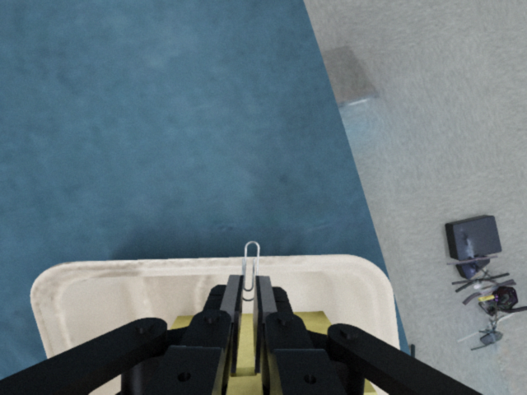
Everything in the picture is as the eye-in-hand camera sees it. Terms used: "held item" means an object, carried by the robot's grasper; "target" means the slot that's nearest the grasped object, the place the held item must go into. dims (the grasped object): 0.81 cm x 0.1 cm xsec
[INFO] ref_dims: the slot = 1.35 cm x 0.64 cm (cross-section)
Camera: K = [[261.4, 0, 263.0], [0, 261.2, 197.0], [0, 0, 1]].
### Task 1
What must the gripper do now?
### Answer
Swing the object's back end 4° left and 7° to the far side, pivoting on its leading end. Roll it 5° clockwise, as seen from its back end. Shift the object 2.6 mm left. Then slide it straight in.
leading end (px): (248, 301)
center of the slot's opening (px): (243, 371)
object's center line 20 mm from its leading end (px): (250, 261)
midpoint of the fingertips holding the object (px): (248, 301)
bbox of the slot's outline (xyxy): [228, 366, 257, 377]
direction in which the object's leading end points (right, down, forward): [-0.06, 0.99, 0.13]
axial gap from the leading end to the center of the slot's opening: 34.5 mm
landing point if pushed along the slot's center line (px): (248, 372)
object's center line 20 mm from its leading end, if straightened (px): (248, 259)
